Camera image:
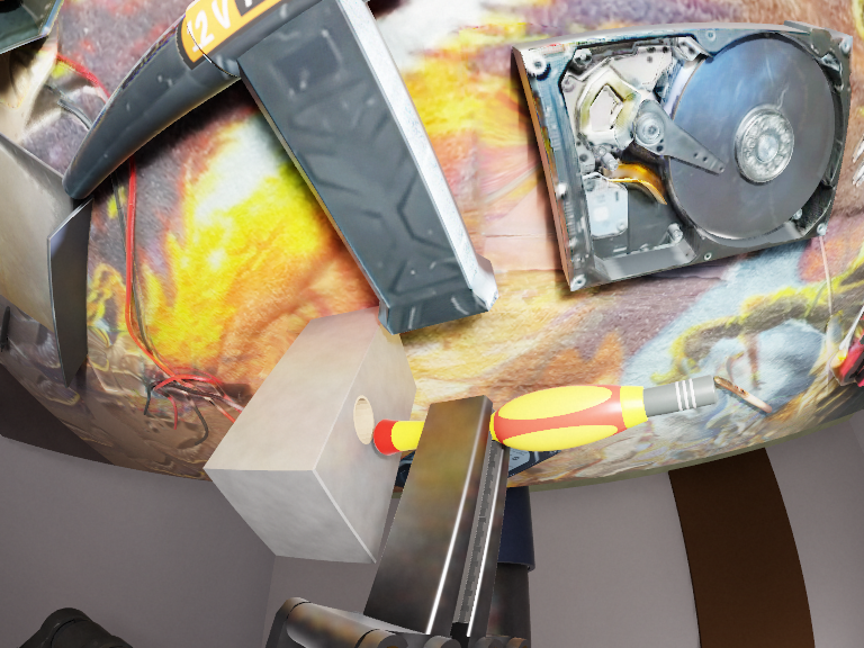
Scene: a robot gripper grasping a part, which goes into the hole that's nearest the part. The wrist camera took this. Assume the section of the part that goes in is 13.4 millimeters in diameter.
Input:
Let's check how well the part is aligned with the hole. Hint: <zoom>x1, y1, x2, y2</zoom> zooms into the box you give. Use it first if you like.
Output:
<zoom>300, 350, 460, 510</zoom>
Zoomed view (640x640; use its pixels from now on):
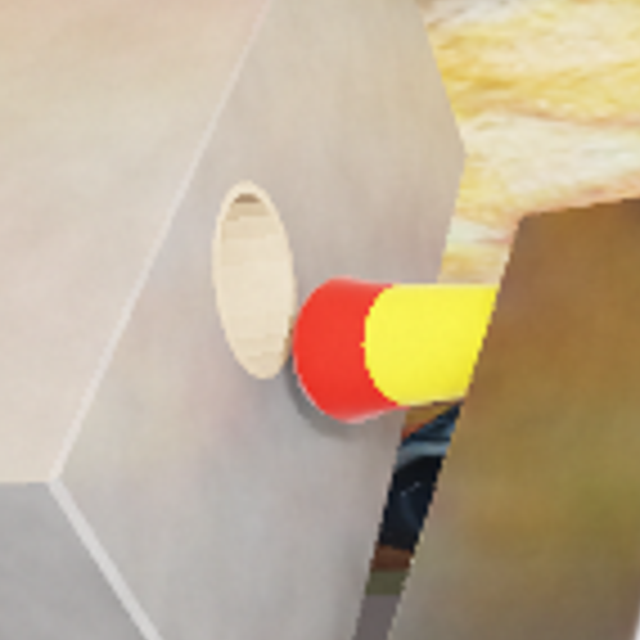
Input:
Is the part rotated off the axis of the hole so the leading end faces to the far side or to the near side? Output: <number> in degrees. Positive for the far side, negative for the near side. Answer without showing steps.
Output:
24
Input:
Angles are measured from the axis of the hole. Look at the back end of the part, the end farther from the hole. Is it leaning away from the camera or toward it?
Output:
Toward it
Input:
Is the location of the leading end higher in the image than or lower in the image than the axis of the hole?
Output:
Lower
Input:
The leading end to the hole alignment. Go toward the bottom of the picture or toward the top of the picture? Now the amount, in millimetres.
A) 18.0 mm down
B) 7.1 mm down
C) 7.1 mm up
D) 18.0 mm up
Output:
C
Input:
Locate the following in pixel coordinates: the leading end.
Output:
(335, 350)
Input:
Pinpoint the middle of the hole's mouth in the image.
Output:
(256, 280)
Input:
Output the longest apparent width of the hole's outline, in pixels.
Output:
174
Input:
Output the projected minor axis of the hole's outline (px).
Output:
70
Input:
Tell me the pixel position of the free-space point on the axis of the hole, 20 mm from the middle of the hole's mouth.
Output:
(462, 258)
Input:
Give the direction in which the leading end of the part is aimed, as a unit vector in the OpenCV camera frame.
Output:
[-0.78, 0.23, 0.58]
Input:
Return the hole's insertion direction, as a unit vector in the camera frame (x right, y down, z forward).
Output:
[-0.96, 0.17, 0.21]
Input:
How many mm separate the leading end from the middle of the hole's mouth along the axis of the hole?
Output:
6.4 mm
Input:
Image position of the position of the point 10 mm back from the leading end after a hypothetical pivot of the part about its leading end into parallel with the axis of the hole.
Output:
(438, 340)
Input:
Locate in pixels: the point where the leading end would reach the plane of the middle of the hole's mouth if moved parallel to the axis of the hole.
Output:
(271, 355)
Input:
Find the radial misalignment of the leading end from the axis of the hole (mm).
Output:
7.3
